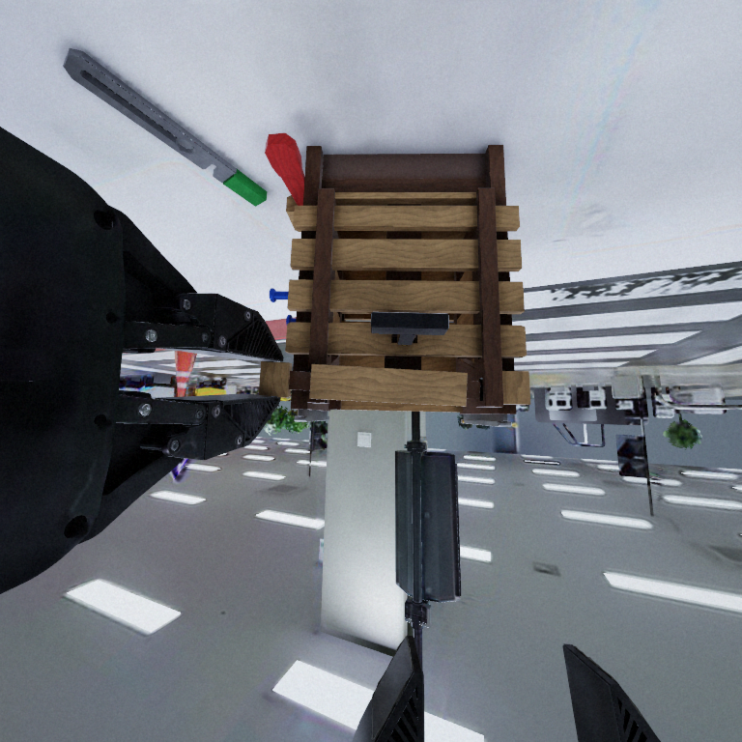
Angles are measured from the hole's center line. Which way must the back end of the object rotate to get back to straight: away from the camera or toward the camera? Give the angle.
Away from the camera, 6.0°

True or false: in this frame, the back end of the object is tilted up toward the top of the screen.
True
